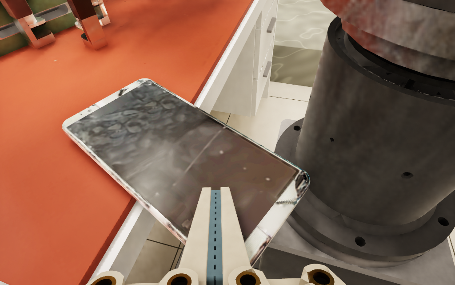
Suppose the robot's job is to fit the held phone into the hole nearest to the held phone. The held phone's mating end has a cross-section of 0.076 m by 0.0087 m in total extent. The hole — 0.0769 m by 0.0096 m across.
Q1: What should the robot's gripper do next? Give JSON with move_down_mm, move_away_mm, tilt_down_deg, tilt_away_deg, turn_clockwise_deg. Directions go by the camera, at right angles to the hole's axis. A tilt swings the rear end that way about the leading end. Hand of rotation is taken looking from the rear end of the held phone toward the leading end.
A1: {"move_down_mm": -33.2, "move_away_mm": 9.1, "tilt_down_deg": -4, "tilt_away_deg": 0, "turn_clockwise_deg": -2}
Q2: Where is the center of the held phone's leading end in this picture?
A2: [107, 101]
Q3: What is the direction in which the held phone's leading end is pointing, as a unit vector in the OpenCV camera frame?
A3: [-0.77, -0.49, 0.42]
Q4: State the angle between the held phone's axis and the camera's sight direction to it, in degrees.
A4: 39.8°
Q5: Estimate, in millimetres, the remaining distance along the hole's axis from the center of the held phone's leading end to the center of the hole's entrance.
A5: 167 mm
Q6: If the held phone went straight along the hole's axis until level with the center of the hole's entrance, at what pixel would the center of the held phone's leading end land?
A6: [10, 42]
